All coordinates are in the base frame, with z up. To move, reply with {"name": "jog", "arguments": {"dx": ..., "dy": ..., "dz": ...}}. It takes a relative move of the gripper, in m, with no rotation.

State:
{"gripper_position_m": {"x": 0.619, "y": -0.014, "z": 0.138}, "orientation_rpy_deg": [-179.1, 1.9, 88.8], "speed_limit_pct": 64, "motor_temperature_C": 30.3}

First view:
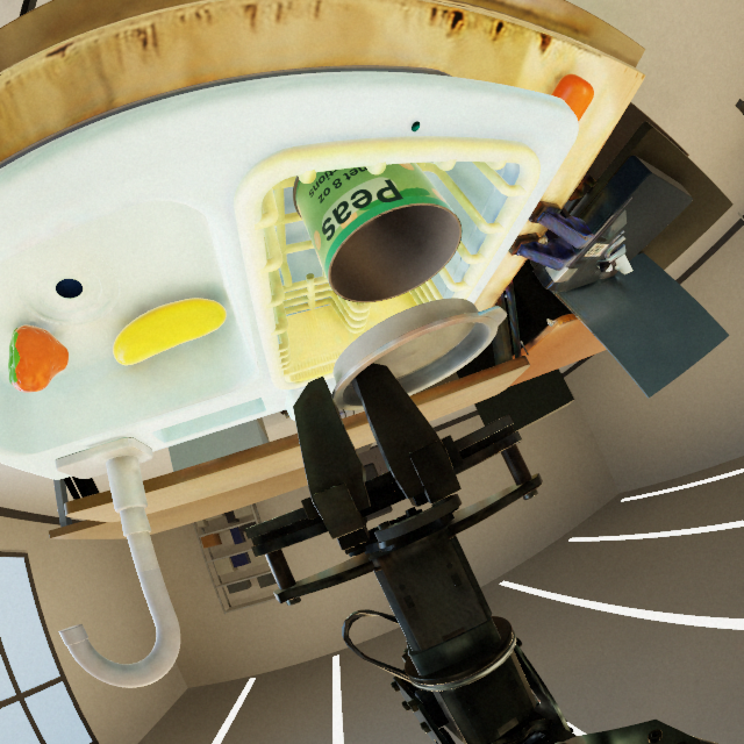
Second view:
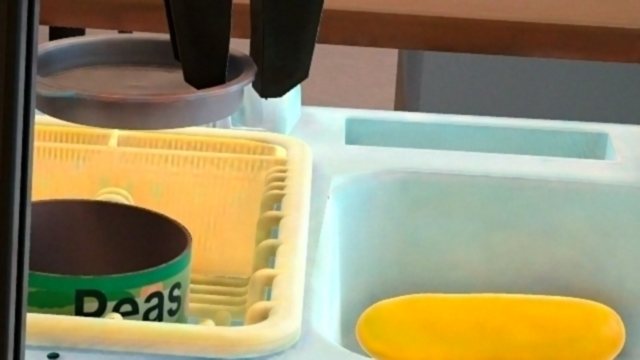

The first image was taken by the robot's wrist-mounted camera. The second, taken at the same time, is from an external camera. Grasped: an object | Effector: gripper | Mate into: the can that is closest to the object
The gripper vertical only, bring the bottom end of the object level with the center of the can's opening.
{"name": "jog", "arguments": {"dx": 0.000, "dy": 0.000, "dz": -0.041}}
